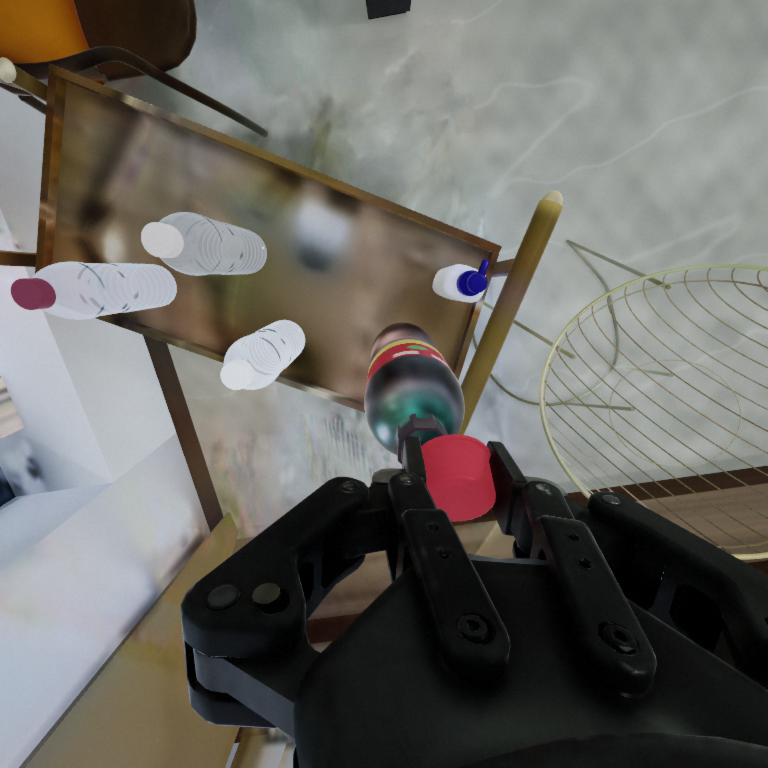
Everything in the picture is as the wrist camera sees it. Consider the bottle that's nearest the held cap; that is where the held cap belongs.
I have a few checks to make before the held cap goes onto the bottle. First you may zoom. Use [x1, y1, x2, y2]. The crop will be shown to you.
[350, 380, 520, 550]
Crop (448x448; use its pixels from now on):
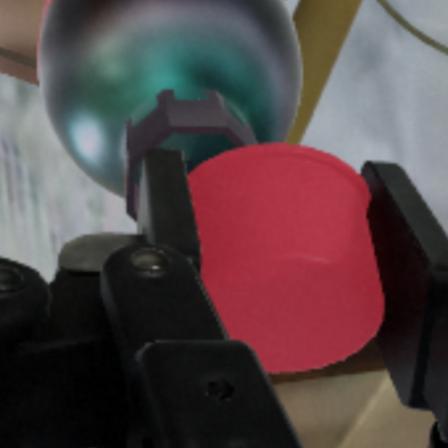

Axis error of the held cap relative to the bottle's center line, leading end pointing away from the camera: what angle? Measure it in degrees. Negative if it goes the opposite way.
-20

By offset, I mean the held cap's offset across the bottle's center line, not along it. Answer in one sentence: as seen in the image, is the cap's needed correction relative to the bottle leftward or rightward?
Its needed correction is leftward.

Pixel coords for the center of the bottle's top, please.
[194, 189]

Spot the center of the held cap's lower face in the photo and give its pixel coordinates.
[269, 210]

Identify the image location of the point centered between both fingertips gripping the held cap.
[265, 206]

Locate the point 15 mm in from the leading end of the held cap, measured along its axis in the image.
[278, 287]

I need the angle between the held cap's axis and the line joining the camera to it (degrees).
50

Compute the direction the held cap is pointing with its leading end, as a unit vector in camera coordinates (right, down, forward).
[0.05, -0.63, 0.78]

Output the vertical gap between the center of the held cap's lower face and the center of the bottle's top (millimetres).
12

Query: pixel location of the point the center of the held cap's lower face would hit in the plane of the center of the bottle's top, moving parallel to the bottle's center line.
[257, 178]

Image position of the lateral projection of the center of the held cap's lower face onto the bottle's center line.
[202, 222]

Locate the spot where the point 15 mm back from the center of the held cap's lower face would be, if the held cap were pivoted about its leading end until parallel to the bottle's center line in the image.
[288, 258]
